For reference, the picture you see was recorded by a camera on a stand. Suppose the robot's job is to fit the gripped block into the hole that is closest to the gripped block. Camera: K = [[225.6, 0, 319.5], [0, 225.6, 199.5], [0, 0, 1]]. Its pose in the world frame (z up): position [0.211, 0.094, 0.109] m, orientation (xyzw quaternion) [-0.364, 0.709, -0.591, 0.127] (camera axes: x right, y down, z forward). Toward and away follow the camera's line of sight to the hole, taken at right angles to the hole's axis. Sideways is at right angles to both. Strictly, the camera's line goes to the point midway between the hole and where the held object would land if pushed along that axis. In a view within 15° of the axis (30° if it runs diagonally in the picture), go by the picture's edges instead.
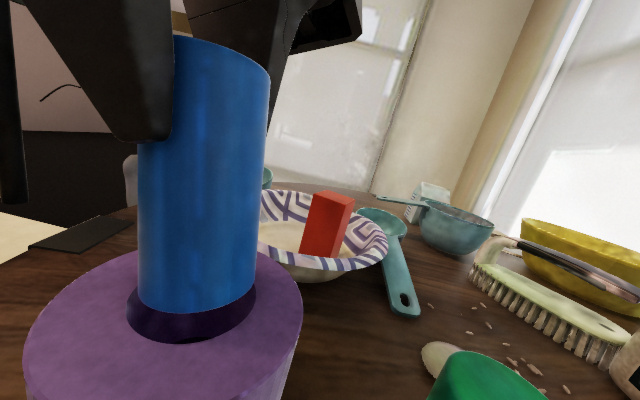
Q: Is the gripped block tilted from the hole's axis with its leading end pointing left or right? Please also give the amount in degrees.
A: Right, 5°
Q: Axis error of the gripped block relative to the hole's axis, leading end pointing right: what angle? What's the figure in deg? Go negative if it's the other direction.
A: +5
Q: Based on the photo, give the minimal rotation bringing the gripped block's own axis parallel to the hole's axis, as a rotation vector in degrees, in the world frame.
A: [0, -11, 0]
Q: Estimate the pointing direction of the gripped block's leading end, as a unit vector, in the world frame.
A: [-0.19, 0.00, -0.98]
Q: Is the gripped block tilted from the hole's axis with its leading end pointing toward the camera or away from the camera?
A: Toward
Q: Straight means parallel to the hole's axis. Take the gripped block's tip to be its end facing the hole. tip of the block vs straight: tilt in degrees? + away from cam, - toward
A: -10°
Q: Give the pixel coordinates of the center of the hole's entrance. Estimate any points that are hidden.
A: (199, 293)
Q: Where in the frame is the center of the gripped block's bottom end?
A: (202, 282)
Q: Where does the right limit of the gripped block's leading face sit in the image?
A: (254, 277)
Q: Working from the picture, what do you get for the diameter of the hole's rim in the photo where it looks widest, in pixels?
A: 133 px
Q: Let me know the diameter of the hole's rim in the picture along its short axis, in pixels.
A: 80 px
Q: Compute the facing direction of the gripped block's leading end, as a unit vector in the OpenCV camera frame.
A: [-0.11, 0.98, 0.15]
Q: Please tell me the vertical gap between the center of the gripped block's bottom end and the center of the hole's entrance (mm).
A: 4.1 mm
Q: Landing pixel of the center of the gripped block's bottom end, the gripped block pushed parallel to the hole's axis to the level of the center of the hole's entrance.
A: (200, 293)
